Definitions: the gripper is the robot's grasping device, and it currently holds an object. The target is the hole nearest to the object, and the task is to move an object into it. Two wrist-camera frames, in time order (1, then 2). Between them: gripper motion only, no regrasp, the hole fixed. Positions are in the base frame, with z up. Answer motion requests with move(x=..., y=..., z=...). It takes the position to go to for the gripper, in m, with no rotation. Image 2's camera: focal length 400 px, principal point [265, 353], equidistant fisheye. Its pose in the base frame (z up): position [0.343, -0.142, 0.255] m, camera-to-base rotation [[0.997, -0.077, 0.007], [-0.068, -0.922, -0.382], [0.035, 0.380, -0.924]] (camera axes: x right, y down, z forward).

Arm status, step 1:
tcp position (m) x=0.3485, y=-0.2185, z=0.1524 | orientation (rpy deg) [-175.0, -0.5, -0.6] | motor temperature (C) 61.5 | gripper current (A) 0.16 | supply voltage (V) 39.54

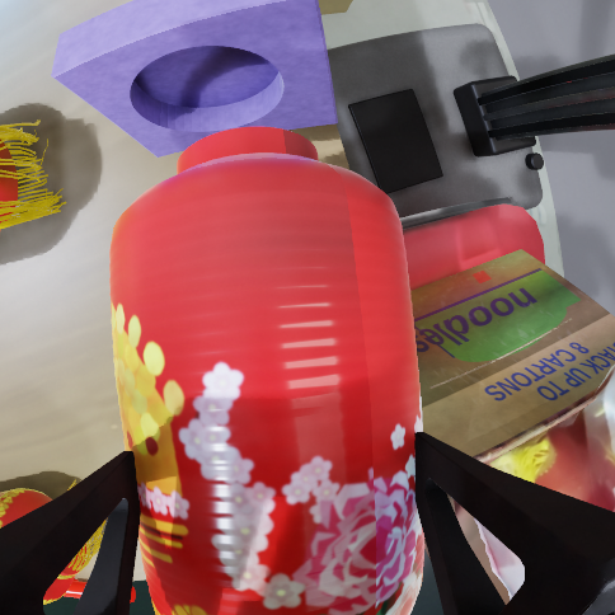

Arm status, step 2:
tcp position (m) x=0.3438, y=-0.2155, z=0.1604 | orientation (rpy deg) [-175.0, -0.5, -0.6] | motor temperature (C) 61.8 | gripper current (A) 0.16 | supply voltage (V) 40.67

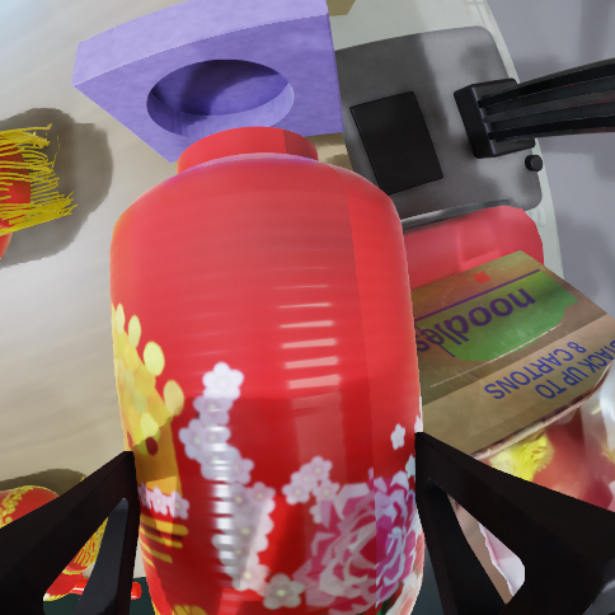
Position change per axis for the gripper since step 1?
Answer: x=-0.0047, y=0.0030, z=0.0080
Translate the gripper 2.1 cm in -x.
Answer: move(x=0.3228, y=-0.2155, z=0.1604)
